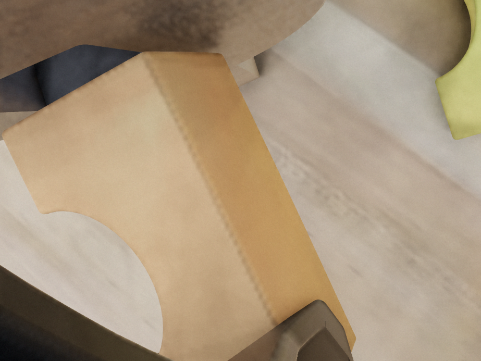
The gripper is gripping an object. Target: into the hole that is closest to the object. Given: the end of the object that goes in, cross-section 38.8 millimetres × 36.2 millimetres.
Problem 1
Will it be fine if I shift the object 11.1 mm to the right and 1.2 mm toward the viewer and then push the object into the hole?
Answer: No. That move goes the wrong way. Tilt the object's back end 7° to the left, pivoting on its leading end. Turn it 2° clockwise, as seen from its back end. Move the object 11.1 mm to the left and 1.2 mm toward the viewer. Then slide it straight in.

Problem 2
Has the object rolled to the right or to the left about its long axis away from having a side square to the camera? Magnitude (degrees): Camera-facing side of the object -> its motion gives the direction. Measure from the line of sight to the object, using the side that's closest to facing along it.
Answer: 32° left
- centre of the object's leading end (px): [117, 86]
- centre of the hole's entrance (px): [60, 83]
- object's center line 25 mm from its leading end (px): [166, 189]
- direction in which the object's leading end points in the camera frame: [-0.42, -0.91, -0.06]
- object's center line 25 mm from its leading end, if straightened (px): [152, 194]
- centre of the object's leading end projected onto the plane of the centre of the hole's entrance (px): [113, 71]
